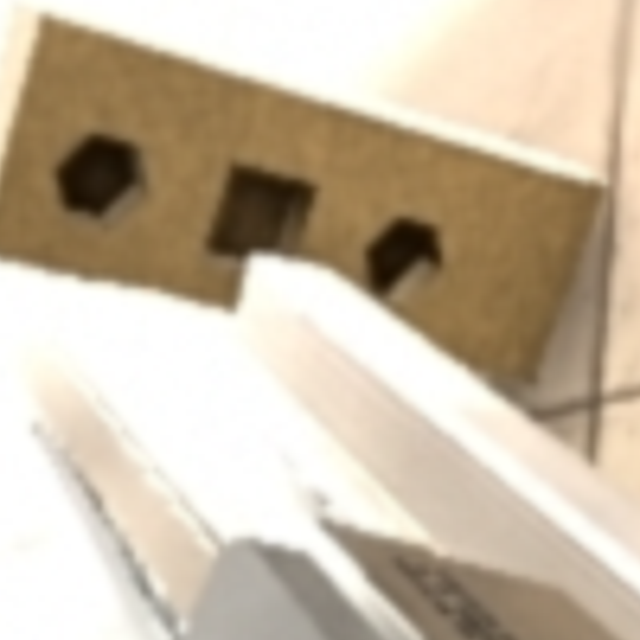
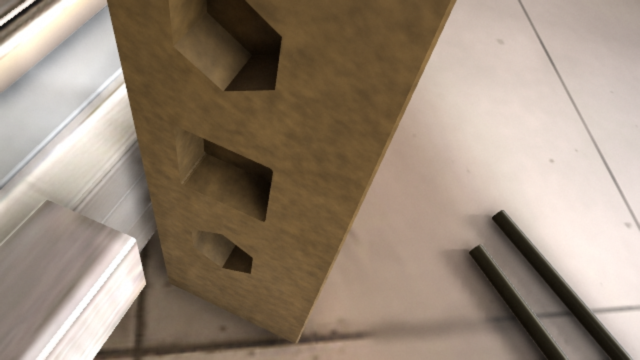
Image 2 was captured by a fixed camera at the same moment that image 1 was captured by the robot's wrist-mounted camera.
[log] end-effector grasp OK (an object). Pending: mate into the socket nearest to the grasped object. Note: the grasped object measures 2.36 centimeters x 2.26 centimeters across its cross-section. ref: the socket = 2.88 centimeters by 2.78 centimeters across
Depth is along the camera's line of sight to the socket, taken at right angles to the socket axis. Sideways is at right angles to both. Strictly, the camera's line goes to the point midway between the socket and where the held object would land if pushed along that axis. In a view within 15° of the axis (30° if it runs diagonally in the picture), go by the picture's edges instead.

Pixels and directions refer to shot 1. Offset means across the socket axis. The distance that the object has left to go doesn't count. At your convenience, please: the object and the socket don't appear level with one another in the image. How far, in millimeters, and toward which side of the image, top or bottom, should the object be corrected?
Toward the top, 14 mm
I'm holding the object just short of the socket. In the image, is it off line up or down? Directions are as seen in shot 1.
down
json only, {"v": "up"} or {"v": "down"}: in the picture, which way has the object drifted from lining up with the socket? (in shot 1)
{"v": "down"}
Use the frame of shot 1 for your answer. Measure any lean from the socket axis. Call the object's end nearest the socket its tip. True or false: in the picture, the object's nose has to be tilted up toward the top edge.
True
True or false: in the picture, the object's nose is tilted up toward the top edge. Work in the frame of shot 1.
False
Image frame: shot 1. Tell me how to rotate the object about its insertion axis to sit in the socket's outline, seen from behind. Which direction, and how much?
Clockwise, 2 degrees
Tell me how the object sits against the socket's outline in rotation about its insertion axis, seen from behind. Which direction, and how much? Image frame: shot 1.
Counterclockwise, 2 degrees
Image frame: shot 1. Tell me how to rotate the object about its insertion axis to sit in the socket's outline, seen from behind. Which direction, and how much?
Clockwise, 2 degrees
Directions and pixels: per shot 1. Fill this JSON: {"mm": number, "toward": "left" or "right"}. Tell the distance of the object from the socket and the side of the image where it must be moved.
{"mm": 7, "toward": "right"}
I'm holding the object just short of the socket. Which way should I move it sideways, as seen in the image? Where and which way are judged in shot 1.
Right.
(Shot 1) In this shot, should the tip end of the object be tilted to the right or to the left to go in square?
It should be tilted to the left.
